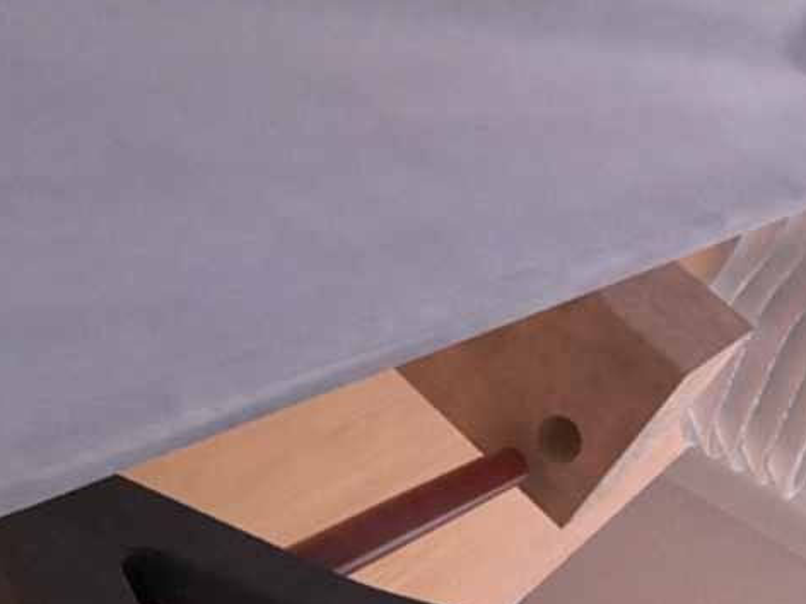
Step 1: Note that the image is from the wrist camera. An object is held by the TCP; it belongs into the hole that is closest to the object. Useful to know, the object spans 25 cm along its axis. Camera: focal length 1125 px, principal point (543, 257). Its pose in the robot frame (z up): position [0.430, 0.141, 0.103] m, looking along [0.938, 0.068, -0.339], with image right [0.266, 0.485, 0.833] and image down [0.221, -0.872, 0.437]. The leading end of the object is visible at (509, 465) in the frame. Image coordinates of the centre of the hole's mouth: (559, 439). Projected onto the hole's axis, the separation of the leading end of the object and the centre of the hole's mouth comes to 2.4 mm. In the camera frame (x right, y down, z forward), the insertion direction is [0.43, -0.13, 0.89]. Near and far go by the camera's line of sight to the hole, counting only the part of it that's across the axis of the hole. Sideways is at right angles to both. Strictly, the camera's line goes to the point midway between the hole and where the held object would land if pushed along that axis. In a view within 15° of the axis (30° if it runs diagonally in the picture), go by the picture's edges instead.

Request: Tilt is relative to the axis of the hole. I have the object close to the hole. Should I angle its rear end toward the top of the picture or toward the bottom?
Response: Bottom
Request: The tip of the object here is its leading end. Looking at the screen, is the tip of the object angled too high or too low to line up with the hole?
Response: Too low
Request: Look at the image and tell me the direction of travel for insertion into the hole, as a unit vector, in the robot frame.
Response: [0.93, 0.38, 0.00]
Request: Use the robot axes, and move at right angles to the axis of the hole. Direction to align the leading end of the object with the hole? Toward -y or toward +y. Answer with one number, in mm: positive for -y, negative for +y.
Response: -7
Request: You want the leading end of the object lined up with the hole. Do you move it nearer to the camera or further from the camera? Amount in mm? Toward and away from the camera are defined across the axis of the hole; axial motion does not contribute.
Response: nearer, 9 mm
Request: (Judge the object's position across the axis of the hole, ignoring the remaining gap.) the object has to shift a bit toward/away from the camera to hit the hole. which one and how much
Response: toward, 9 mm
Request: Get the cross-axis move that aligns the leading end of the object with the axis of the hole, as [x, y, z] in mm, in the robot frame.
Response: [-2.7, 6.7, 5.2]
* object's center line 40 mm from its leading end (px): (361, 539)
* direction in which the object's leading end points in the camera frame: [0.46, -0.08, 0.89]
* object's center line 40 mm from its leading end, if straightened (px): (369, 555)
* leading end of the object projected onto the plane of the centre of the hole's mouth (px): (516, 461)
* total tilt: 3°
